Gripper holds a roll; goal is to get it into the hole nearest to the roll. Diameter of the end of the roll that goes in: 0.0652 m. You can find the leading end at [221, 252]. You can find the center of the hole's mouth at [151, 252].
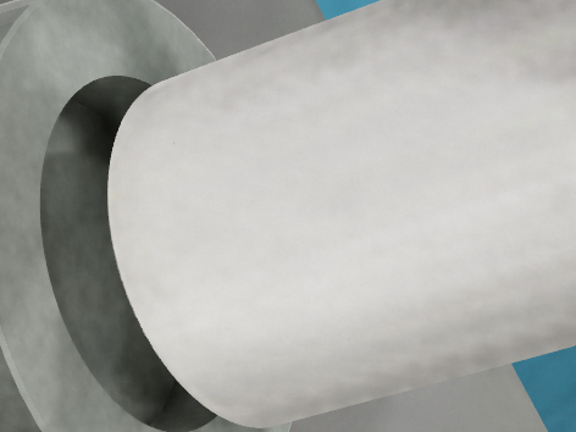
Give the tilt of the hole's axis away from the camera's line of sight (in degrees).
56 deg
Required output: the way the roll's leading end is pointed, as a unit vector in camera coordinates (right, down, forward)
[-0.78, 0.28, 0.56]
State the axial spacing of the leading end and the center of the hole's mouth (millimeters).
13.3 mm
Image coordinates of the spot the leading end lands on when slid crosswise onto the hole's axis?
[211, 238]
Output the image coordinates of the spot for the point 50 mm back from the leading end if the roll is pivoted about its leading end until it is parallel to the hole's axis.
[461, 195]
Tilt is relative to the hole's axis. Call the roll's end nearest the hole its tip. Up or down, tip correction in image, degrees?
Up 4°
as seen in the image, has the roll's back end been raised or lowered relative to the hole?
it's been raised.
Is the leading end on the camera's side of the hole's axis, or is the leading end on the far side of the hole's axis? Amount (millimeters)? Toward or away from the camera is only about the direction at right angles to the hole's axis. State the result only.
far side, 2.1 mm
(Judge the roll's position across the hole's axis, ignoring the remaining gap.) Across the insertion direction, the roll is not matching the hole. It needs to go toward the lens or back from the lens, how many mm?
Toward the lens, 2.1 mm.
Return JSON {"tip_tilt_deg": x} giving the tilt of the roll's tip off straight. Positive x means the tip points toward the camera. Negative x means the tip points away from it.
{"tip_tilt_deg": -2}
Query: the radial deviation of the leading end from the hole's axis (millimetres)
3.6 mm
